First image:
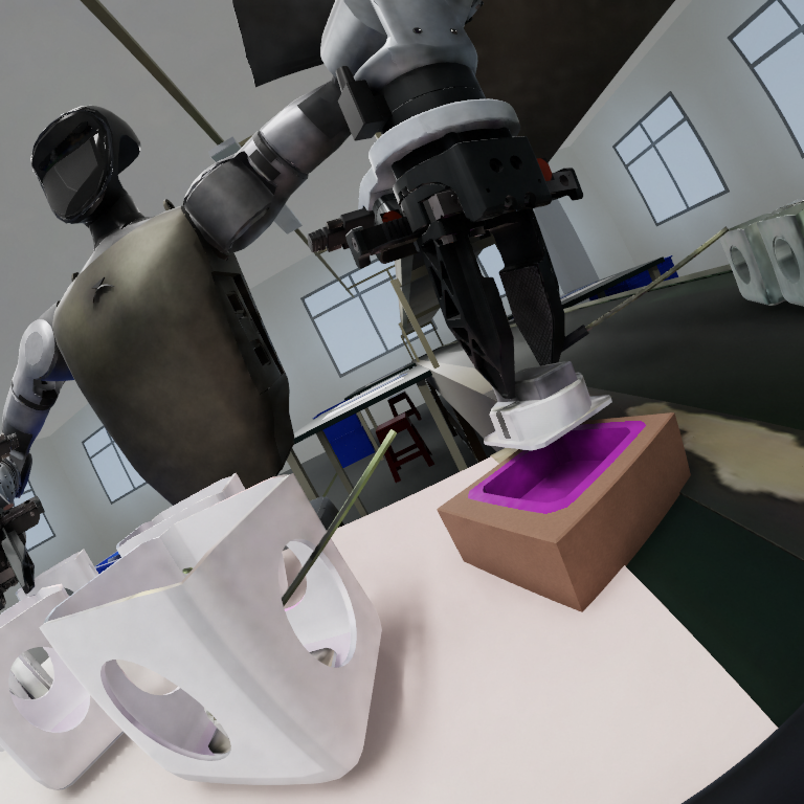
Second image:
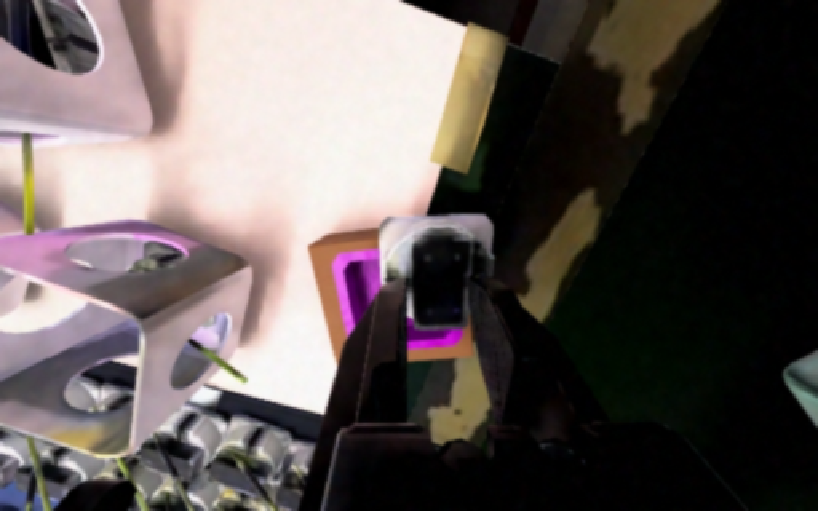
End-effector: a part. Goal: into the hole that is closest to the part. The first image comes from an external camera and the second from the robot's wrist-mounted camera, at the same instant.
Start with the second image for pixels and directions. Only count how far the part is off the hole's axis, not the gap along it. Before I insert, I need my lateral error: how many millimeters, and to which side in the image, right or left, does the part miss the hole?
16.7 mm, right
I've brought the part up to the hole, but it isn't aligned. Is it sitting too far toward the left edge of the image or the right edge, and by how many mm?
The right edge, 16.7 mm
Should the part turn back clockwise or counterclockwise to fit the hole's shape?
counterclockwise
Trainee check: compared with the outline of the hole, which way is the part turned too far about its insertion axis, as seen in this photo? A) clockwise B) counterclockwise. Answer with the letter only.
A
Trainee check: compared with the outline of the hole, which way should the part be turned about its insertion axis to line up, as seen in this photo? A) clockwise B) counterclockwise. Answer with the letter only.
B
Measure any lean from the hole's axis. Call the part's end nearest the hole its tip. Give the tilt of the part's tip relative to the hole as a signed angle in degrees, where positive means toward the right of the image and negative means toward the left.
-3°
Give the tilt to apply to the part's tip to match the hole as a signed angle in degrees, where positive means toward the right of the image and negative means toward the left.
+3°
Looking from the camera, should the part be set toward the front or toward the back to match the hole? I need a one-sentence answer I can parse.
It should be set toward the back.
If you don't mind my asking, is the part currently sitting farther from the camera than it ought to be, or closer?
closer
